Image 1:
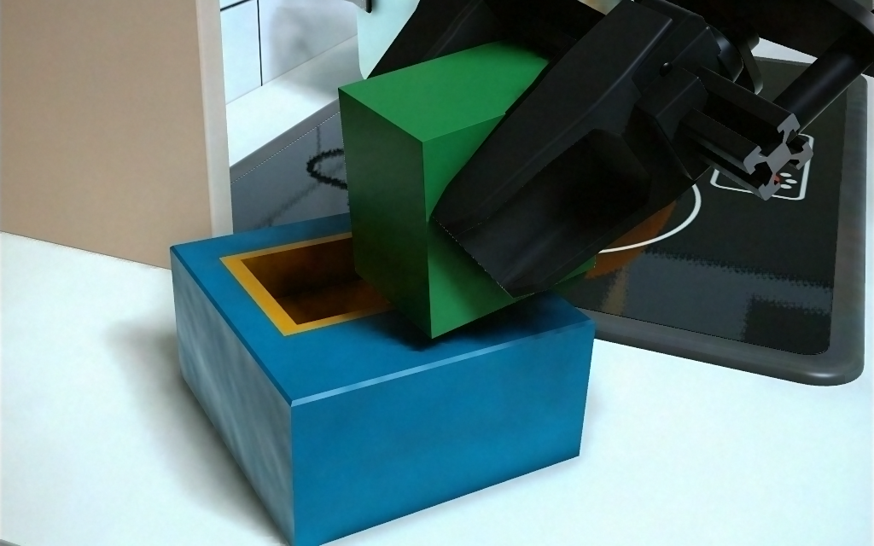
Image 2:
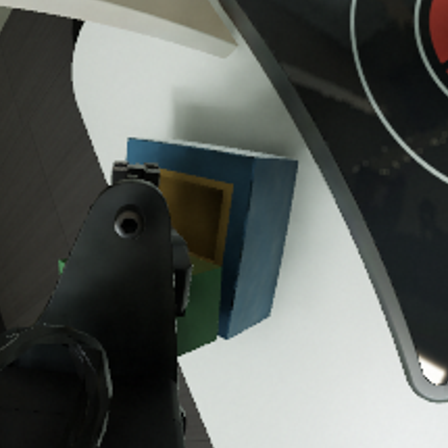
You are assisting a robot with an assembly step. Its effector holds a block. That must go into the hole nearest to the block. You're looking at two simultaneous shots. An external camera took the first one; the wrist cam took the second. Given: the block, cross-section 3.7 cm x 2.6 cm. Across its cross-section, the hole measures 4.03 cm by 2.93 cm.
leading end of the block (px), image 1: [474, 269]
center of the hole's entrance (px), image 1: [361, 270]
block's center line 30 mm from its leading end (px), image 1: [471, 125]
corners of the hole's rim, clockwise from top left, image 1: [240, 259], [414, 224], [484, 280], [296, 325]
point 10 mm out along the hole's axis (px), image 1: [361, 224]
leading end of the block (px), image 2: [182, 287]
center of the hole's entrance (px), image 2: [174, 218]
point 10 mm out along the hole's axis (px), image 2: [155, 221]
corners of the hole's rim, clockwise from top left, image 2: [141, 171], [223, 190], [212, 272], [135, 241]
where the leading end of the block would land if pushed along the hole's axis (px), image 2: [195, 283]
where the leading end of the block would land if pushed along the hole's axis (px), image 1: [472, 302]

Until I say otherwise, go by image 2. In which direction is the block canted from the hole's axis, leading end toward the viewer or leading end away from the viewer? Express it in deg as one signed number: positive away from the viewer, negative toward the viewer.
-8

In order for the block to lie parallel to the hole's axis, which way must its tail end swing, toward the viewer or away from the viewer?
toward

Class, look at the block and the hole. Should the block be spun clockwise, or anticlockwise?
clockwise

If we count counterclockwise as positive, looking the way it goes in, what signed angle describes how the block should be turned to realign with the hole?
-4°

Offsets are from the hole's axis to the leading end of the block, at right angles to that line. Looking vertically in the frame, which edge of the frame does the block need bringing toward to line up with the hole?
The top edge

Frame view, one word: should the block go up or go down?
up

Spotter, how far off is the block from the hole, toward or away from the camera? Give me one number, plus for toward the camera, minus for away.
+3 mm

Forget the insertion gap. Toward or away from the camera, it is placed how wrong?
Too much toward the camera
